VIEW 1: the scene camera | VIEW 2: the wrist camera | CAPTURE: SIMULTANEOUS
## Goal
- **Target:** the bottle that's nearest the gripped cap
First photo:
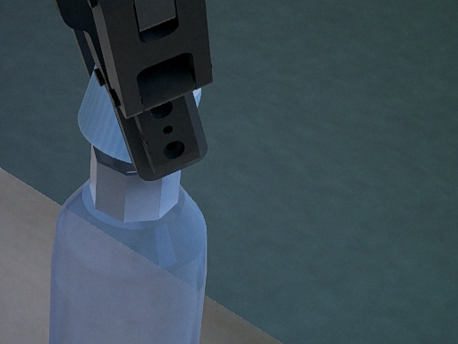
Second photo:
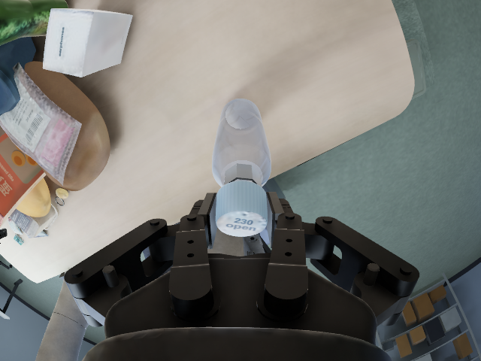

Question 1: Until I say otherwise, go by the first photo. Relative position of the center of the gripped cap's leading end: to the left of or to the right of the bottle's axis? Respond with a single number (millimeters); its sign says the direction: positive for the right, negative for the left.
-2
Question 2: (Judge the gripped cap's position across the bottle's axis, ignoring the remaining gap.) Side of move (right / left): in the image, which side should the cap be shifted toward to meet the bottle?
Right
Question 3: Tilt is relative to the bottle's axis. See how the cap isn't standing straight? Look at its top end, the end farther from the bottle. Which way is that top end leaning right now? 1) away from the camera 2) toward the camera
1
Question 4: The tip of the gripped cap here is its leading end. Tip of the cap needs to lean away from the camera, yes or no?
Yes
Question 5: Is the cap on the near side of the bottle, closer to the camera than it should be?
Yes
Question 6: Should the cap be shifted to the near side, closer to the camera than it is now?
No
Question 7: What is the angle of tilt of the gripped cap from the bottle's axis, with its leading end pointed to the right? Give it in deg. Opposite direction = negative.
-12.8
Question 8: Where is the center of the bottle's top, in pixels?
(136, 148)
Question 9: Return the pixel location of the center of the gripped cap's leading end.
(130, 133)
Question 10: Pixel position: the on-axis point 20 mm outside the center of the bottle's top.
(140, 94)
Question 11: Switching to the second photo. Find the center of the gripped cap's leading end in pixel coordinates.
(241, 196)
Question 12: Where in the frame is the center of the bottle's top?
(242, 193)
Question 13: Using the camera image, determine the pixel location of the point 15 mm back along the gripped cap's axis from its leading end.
(241, 215)
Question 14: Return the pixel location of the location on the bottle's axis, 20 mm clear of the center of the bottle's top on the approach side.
(242, 212)
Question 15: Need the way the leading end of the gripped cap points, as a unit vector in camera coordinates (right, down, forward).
[0.00, -0.75, 0.67]
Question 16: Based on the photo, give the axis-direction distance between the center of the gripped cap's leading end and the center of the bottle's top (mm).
7
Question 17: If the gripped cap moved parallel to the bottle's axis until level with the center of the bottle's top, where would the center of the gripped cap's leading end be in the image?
(241, 190)
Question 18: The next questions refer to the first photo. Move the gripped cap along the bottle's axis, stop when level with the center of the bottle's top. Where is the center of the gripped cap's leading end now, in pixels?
(129, 150)
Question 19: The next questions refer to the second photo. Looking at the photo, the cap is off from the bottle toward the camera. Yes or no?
Yes
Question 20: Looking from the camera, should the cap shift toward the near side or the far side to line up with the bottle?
Far side
